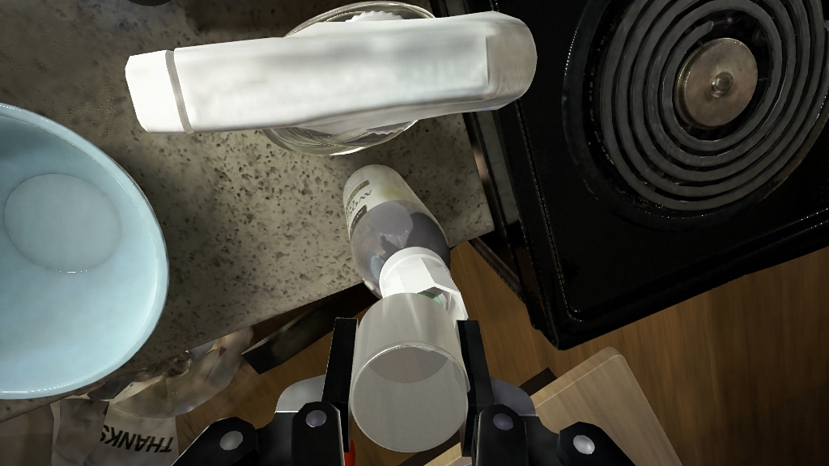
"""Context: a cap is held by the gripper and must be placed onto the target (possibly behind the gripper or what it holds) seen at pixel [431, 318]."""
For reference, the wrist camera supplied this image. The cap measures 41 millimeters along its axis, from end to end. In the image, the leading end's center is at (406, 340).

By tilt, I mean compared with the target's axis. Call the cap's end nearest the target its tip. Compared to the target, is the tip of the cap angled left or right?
Right.

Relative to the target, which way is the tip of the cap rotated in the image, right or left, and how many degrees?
Right, 5 degrees

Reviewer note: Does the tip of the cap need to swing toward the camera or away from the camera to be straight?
The tip needs to swing 10° toward the camera.

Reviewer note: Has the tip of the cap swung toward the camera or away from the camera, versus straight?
The tip has swung 10° away from the camera.
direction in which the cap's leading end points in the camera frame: [-0.04, -0.18, 0.98]
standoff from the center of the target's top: 13.7 mm
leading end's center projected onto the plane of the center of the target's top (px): (400, 321)
